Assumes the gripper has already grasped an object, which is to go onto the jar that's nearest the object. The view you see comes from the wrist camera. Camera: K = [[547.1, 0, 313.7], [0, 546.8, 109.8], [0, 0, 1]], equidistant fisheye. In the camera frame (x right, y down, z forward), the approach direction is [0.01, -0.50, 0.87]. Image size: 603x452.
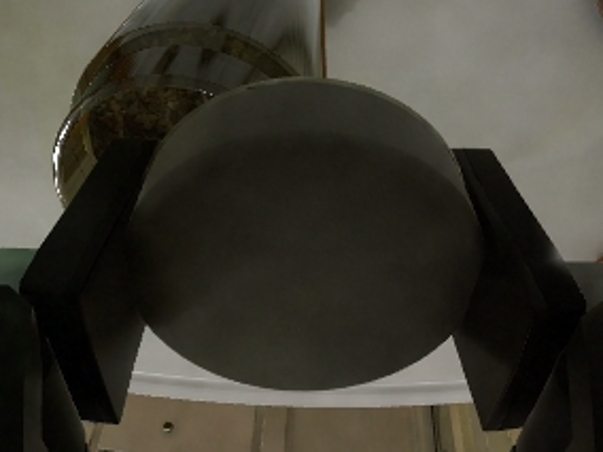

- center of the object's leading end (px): (303, 224)
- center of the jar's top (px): (177, 198)
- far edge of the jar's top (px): (171, 286)
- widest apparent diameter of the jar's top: 270 px
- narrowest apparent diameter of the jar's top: 205 px
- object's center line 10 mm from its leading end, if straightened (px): (301, 276)
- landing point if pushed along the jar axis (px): (303, 212)
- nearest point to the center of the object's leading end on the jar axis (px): (174, 209)
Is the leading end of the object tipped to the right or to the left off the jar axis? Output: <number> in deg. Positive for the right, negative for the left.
-1
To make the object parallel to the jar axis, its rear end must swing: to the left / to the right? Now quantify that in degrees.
left, 1 degree
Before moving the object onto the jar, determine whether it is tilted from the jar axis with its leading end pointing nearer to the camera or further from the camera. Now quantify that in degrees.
further, 2 degrees
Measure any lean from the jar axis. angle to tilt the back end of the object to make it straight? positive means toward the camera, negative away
-2°
